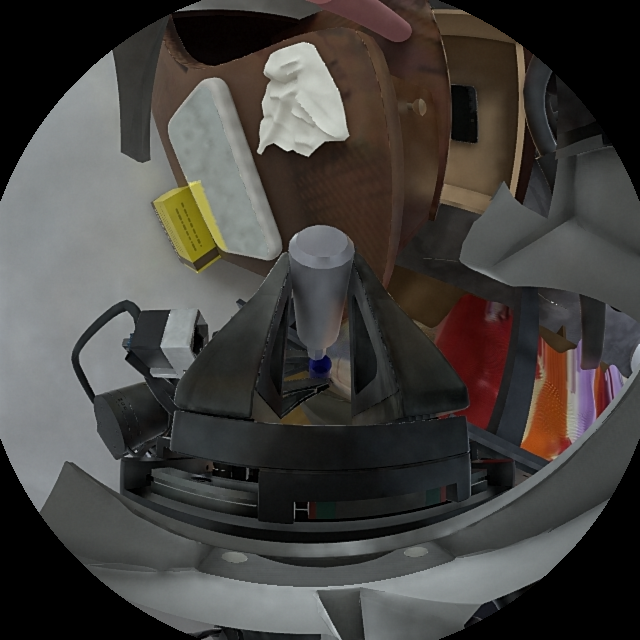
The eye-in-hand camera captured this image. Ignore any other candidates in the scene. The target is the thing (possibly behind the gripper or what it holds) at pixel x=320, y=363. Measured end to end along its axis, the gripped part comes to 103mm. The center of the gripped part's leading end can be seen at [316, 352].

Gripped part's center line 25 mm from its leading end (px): [317, 336]
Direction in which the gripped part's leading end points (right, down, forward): [-0.03, 0.53, 0.85]
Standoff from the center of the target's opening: 11 mm
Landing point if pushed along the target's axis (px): [316, 358]
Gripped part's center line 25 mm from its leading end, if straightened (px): [317, 333]
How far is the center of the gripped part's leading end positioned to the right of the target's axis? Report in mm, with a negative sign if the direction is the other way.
-3
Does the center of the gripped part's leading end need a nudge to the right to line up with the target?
Yes
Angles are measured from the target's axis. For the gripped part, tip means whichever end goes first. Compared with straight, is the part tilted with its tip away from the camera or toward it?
It's tilted with its tip away from the camera.
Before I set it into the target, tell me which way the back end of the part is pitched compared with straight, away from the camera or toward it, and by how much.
Toward the camera by 5°
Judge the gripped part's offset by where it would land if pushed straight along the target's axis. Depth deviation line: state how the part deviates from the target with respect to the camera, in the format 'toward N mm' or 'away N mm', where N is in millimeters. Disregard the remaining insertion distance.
away 4 mm
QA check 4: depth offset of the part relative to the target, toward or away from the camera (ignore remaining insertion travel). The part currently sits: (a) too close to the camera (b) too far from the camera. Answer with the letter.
b
